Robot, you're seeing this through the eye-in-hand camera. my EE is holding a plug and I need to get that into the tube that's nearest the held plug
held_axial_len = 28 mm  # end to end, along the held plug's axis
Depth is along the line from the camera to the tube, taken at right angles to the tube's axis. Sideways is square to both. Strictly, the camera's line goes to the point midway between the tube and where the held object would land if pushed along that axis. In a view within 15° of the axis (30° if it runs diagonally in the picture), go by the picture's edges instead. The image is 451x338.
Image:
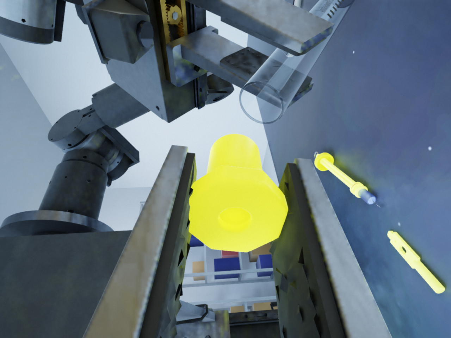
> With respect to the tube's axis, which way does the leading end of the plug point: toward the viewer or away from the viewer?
away
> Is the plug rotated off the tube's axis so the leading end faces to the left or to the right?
left
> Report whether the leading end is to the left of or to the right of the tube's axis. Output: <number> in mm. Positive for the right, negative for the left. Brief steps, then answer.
Leading end at (234, 155), tube at (260, 104)
Gap along the axis ≈ 28.3 mm
Pushed straight in, it lands at (268, 107)
Its miss has a component of 8.2 px to the right
Scale that way ≈ 2.59 px/mm
Offset = 8.2 / 2.59 = 3.2 mm
=> 3.2
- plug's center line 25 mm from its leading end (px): (234, 209)
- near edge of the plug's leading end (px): (245, 135)
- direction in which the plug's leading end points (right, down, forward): [0.03, -0.57, 0.82]
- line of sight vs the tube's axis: 41°
